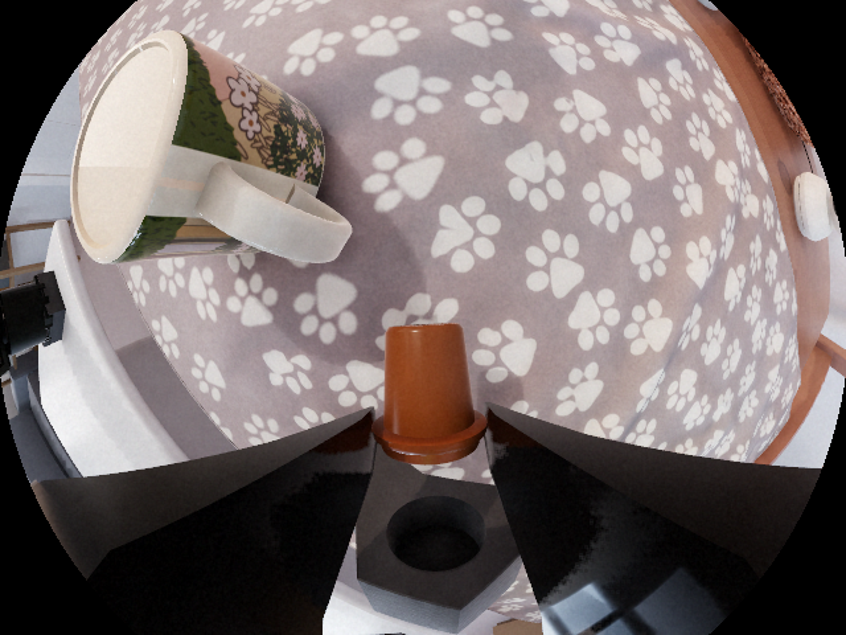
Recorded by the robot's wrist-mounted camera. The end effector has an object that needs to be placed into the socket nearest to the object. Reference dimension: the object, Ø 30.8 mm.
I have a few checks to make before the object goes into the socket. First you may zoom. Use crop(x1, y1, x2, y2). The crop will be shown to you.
crop(200, 235, 600, 635)
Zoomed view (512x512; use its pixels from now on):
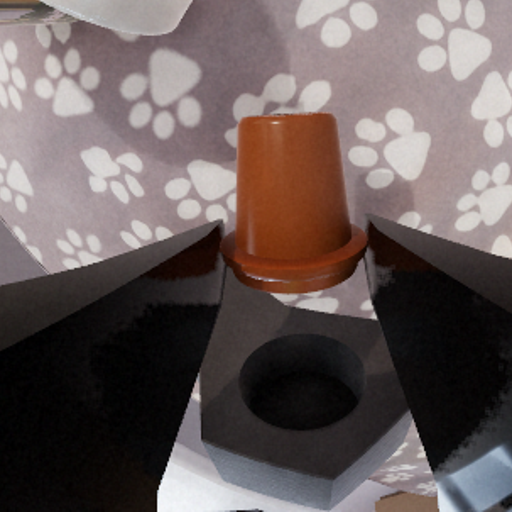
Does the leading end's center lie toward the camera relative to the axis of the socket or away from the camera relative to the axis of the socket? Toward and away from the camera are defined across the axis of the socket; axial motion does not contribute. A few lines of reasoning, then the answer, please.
Leading end at (295, 267), socket at (302, 377)
Gap along the axis ≈ 34.4 mm
Pushed straight in, it lands at (300, 363)
Its miss has a component of 14.7 px away from the camera
Scale that way ≈ 2.9 px/mm
Offset = 14.7 / 2.9 = 5.1 mm
Final answer: Away
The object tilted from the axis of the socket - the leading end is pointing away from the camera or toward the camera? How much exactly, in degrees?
Toward, 14°
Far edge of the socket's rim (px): (300, 333)
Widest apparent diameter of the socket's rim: 128 px
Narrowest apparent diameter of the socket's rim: 96 px
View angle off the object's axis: 66°
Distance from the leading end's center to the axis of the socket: 5.1 mm
